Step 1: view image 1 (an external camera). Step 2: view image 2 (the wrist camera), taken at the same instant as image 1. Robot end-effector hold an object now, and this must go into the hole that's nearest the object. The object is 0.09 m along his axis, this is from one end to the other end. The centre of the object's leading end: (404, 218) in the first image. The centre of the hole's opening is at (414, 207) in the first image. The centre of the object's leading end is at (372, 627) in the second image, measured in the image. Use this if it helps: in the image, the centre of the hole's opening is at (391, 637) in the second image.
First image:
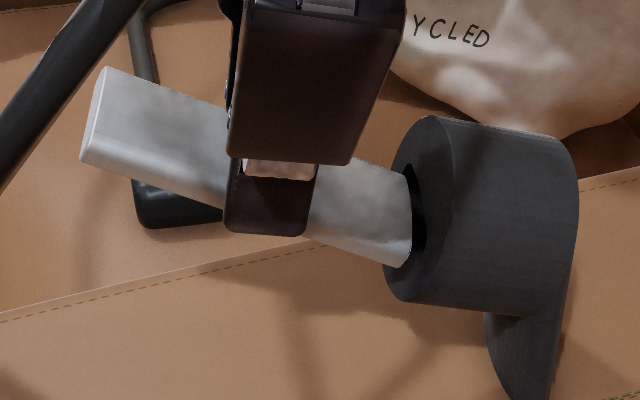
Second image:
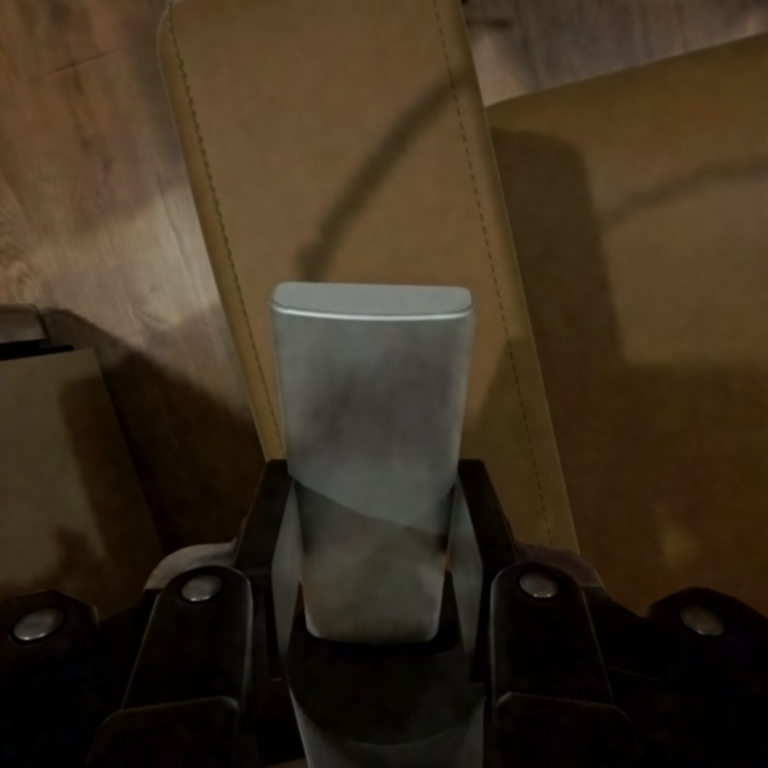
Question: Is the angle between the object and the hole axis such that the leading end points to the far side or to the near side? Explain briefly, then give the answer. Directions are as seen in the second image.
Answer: If it were straight, the object would be seen about 40° from end-on
It's seen about 31° from end-on
Its back end leans 40 - 31 = 9° to the near side, so its leading end points to the far side
=> Far side
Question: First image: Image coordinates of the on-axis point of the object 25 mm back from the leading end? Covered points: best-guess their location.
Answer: (323, 189)
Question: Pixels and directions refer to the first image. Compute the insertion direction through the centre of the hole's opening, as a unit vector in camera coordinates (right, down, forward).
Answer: [0.95, 0.14, 0.29]
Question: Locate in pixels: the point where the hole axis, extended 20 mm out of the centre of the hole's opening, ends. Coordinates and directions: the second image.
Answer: (385, 579)
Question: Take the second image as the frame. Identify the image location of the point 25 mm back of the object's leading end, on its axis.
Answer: (372, 564)
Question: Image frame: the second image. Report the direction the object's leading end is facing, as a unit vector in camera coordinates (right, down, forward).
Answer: [-0.01, 0.80, 0.60]
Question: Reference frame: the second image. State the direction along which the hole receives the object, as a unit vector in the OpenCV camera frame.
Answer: [0.08, 0.88, 0.46]
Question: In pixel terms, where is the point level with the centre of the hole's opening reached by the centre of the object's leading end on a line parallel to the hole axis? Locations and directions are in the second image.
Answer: (373, 637)
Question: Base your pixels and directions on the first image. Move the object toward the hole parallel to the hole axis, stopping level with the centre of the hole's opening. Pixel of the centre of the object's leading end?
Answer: (416, 220)
